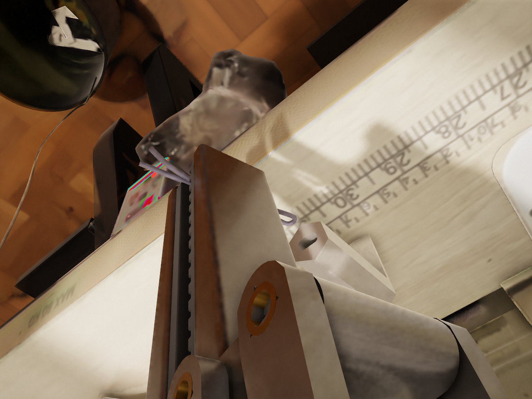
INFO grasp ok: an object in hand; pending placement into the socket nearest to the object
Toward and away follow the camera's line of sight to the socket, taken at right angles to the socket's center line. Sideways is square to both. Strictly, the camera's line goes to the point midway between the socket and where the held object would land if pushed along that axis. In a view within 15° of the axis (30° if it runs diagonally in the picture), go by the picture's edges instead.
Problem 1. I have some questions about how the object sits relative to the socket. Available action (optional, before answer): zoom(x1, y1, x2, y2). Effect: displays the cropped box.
zoom(250, 180, 350, 280)
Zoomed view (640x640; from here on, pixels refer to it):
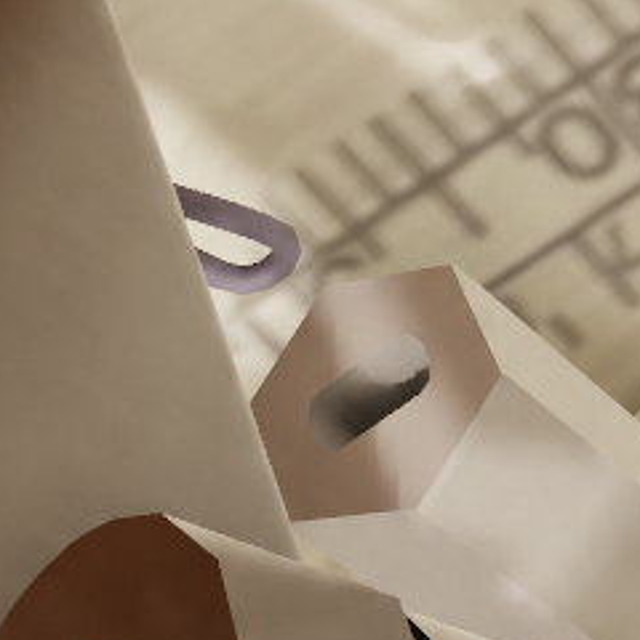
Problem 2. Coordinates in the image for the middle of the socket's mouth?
(368, 392)
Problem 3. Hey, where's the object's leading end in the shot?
(291, 270)
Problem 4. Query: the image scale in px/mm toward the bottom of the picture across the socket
19.6
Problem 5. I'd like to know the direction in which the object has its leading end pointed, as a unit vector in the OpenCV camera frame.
[0.85, 0.35, 0.40]
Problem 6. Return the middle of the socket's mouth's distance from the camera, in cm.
14.1 cm
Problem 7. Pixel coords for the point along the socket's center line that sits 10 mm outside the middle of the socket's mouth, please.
(256, 305)
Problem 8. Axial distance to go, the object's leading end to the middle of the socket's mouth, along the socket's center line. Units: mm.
8 mm
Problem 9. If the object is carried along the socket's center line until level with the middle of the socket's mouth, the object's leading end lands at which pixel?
(384, 344)
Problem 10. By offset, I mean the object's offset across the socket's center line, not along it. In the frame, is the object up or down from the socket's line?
It's up from the line in the frame.
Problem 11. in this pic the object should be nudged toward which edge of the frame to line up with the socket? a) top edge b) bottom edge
b
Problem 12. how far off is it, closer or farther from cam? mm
farther, 1 mm
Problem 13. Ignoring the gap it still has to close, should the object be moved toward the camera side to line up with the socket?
Yes
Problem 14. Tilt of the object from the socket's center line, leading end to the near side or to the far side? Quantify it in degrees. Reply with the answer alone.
Near side, 15 deg
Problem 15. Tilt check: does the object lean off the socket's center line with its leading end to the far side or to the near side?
Near side
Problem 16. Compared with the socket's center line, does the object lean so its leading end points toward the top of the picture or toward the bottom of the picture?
Up
